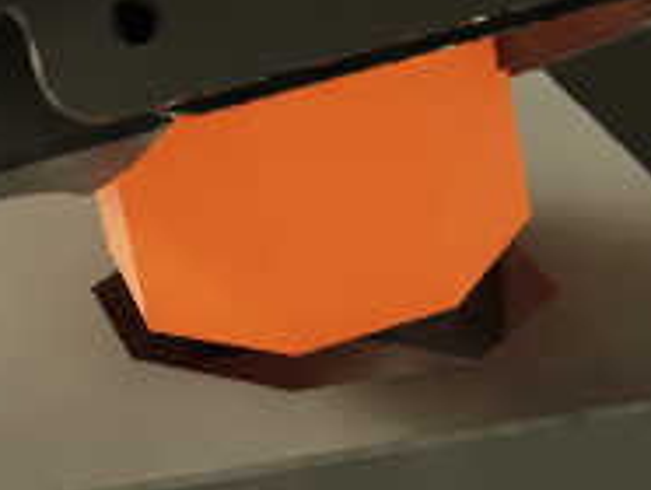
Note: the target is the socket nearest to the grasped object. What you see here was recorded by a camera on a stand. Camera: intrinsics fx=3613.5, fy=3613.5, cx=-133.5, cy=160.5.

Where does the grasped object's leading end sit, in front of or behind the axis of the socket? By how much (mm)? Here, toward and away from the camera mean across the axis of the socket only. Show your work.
Leading end at (317, 236), socket at (321, 289)
Gap along the axis ≈ 3.7 mm
Pushed straight in, it lands at (320, 281)
Its miss has a component of 8.2 px away from the viewer
Scale that way ≈ 5.45 px/mm
Offset = 8.2 / 5.45 = 1.5 mm
Answer: 1.5 mm behind
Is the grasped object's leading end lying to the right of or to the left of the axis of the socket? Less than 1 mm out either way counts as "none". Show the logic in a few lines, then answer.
Leading end at (317, 236), socket at (321, 289)
Gap along the axis ≈ 3.7 mm
Pushed straight in, it lands at (320, 281)
Its miss has a component of 1.3 px to the left
Scale that way ≈ 13.5 px/mm
Offset = 1.3 / 13.5 = 0.1 mm
Answer: none
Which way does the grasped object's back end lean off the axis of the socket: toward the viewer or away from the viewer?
Toward
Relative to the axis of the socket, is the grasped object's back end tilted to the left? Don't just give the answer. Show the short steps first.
Leading end at (317, 236)
10 mm back along its center line: (294, 121)
If it were straight, that would be at (310, 111)
The difference has a component of 16.5 px to the left
At about 13.75 px/mm, that's 16.5 / 13.75 = 1.2 mm
Its back end leans asin(1.2 / 10) = 7° that way, so its leading end points to the right
Answer: Yes
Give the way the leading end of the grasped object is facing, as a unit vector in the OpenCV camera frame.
[0.23, 0.85, 0.48]
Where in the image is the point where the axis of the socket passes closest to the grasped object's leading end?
(319, 244)
